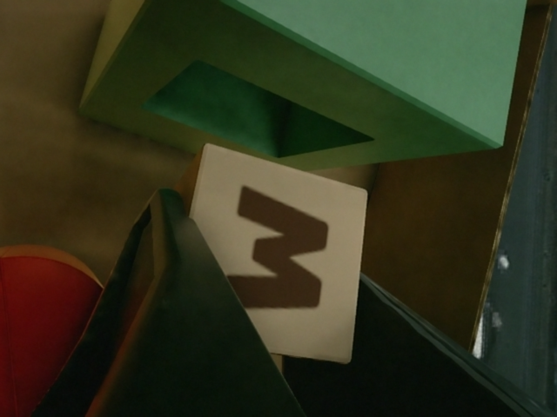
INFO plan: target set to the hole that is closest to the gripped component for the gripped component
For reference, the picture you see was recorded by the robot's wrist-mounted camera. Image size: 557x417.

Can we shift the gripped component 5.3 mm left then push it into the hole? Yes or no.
No. Swing the gripped component's tail end 3.0° left and 9.2° to the far side, pivoting on its leading end. Roll it 10.3° clockwise, as seen from its tail end. Then make that move, and slide it straight in.
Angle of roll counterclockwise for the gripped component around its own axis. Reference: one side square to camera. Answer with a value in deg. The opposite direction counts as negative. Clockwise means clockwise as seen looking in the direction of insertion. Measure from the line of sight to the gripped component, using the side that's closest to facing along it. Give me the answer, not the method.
-17.2
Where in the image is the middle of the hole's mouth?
[248, 122]
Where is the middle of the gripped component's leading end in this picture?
[260, 188]
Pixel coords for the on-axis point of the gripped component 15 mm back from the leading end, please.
[248, 263]
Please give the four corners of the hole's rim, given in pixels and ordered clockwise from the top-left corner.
[138, 107], [197, 58], [377, 139], [277, 158]
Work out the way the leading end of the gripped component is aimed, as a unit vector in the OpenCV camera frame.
[0.15, -0.95, 0.27]
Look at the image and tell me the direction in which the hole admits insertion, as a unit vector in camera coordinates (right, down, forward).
[0.22, -0.97, 0.12]
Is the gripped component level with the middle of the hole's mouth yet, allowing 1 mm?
No
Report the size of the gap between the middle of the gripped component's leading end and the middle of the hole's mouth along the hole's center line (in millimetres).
12.5
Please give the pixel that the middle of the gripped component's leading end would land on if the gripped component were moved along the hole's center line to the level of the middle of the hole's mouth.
[274, 128]
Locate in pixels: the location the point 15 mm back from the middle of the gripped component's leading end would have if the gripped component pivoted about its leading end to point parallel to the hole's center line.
[243, 263]
